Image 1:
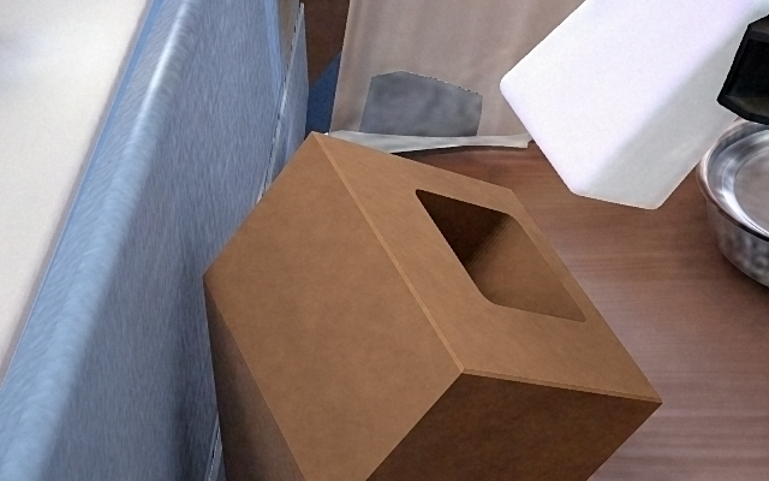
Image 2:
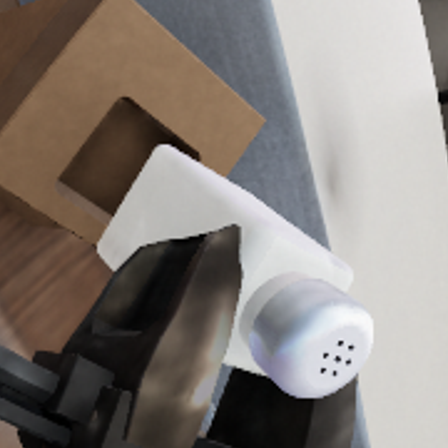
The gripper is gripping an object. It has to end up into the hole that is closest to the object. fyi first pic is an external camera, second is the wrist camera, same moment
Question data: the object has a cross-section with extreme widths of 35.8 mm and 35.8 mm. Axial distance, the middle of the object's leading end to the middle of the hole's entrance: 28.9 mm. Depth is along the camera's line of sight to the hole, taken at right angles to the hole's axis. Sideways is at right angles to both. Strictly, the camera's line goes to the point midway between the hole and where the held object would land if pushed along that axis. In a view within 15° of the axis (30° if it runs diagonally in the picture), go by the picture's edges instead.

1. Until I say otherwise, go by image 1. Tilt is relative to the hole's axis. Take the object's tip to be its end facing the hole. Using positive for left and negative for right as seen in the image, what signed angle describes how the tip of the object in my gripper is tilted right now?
3°
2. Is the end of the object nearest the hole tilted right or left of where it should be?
left
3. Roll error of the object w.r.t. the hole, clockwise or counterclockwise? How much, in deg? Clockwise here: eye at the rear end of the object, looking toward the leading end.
counterclockwise, 6°
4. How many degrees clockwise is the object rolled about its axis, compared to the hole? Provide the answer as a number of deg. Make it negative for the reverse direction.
-6
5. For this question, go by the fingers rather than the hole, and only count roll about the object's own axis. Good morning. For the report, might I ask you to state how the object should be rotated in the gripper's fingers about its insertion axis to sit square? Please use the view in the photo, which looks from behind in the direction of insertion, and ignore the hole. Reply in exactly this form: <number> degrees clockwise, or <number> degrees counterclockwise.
7 degrees clockwise
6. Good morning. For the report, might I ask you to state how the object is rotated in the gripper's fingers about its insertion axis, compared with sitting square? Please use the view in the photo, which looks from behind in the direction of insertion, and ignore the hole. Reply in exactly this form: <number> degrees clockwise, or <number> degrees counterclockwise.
7 degrees counterclockwise
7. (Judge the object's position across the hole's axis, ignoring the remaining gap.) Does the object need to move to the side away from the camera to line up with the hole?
No
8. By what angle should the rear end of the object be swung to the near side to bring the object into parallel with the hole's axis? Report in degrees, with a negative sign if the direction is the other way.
-2
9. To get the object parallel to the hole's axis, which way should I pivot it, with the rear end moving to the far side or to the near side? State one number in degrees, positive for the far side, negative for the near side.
2
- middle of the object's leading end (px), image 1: (574, 151)
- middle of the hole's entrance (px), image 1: (501, 256)
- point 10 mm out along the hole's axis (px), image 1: (527, 225)
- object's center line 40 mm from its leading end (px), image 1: (695, 25)
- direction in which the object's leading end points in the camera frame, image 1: [-0.61, 0.66, 0.44]
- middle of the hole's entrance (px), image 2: (130, 172)
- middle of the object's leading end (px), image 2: (174, 221)
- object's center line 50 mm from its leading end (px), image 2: (263, 298)
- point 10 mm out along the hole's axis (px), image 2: (141, 182)
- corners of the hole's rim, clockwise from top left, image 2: (122, 91), (204, 156), (139, 245), (50, 188)
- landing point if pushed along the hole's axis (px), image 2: (138, 189)
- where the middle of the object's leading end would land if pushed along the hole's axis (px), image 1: (497, 240)
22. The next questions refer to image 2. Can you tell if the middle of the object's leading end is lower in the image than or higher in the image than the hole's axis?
lower
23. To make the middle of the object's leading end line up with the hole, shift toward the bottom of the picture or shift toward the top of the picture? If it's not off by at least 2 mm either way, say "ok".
up
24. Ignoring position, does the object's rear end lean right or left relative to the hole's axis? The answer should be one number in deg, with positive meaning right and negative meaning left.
-3
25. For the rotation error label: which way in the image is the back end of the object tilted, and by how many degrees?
Left, 3°
